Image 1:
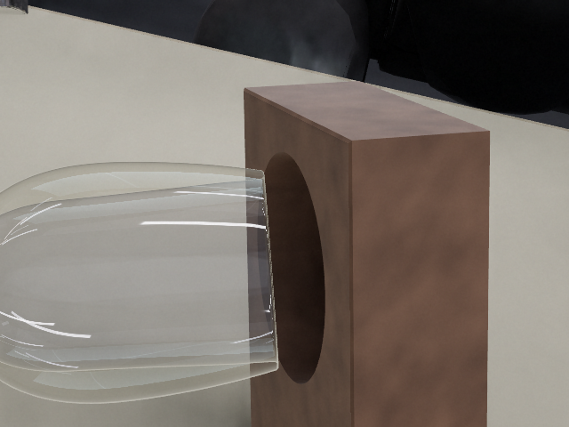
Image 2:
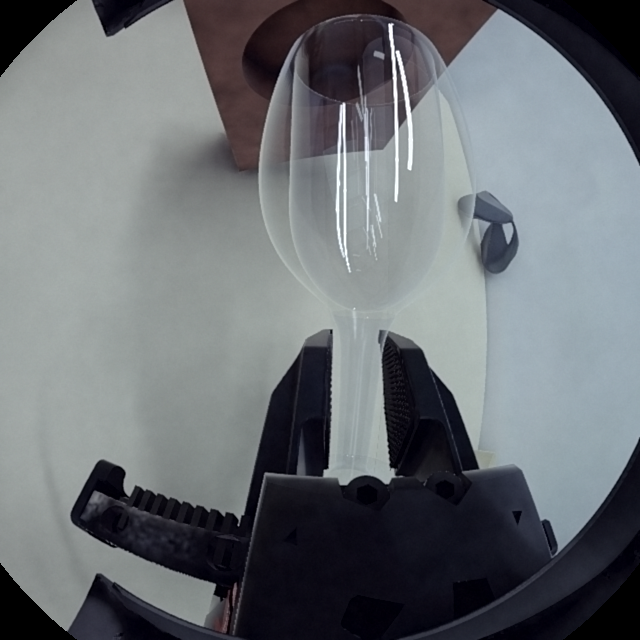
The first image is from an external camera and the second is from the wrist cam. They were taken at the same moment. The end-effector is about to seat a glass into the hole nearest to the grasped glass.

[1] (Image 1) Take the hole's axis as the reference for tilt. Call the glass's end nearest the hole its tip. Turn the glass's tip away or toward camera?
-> away

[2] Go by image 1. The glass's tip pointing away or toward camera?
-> toward

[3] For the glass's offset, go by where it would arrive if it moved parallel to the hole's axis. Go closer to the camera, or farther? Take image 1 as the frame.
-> Farther.
